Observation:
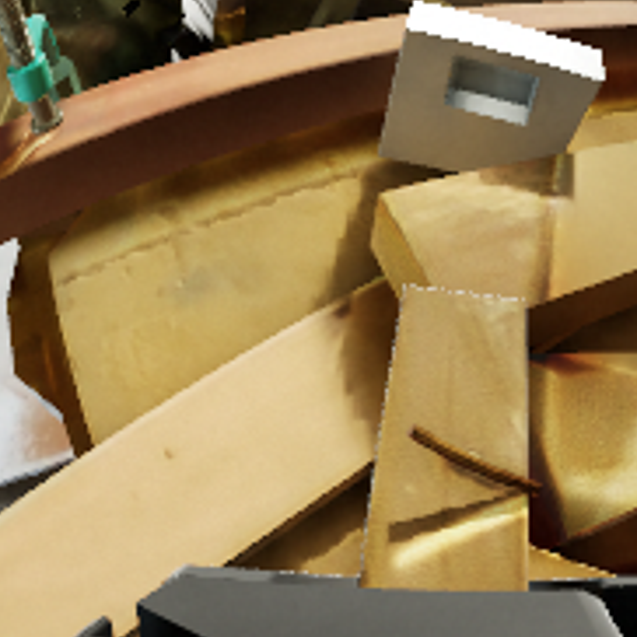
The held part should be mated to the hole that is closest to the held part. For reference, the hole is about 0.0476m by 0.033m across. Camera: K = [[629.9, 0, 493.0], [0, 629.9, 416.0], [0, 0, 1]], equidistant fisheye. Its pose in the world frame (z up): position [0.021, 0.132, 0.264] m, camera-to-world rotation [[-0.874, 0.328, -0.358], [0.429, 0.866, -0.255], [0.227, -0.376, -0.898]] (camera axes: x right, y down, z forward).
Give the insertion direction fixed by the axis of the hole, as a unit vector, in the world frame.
[-0.50, -0.87, 0.00]

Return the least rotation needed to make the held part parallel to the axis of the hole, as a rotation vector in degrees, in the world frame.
[-11, 6, 2]

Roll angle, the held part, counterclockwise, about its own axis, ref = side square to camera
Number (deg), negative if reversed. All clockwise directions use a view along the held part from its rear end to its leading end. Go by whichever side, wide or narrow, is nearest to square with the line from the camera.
-2

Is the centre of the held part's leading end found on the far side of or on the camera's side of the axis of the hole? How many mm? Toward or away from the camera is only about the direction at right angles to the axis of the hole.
Unclear from this view: probably between 5.0 mm to the camera's side and 5.0 mm to the far side. A closer look or another angle would help.

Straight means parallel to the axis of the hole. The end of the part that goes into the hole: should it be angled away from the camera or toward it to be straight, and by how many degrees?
Toward the camera, 13°

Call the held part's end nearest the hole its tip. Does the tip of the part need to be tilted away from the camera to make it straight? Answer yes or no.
no

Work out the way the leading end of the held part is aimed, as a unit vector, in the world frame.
[-0.52, -0.83, -0.22]

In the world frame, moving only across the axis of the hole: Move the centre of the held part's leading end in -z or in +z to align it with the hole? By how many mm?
Hard to tell from this view: somewhere between 3.0 mm -z and 7.0 mm +z. I'd look again from closer, or from another side.

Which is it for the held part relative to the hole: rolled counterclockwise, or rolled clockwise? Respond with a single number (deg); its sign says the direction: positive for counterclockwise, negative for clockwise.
9

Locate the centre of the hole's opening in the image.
(491, 91)

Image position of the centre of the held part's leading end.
(465, 322)

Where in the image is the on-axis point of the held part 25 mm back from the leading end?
(459, 373)

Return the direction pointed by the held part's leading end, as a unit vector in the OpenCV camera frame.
[0.04, -0.80, 0.59]

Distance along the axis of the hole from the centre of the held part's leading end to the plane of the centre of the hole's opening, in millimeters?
Hard to tell from this far: about 122 to 156 mm. A closer look would settle it.

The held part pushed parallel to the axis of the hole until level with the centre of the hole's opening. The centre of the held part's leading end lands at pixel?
(491, 91)

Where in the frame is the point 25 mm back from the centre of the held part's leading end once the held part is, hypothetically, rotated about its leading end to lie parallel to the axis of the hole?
(459, 382)
